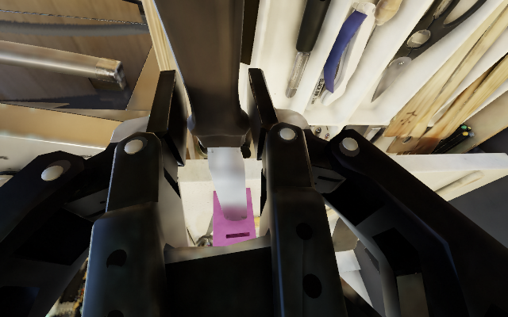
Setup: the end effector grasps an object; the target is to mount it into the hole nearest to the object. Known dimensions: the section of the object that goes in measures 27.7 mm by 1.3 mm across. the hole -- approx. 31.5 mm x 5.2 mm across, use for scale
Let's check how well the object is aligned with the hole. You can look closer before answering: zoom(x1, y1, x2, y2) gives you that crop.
zoom(190, 170, 290, 270)
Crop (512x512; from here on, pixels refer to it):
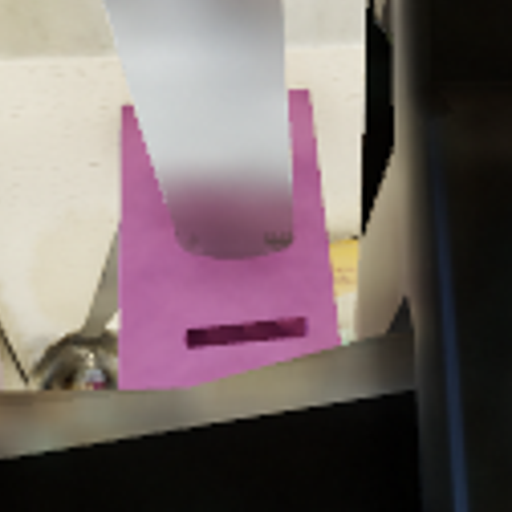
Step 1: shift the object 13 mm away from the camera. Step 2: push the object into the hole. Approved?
No. That move goes the wrong way. Turn the object 4° counterclockwise, as seen from its back end. Shift the object 13 mm towards the camera. Then push it straight in.
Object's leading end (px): (238, 256)
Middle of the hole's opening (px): (246, 332)
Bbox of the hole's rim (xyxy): [184, 316, 308, 348]
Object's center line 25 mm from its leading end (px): (233, 220)
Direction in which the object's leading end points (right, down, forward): [-0.03, 0.59, 0.81]
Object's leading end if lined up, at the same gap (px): (245, 310)
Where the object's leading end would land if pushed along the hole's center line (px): (239, 281)
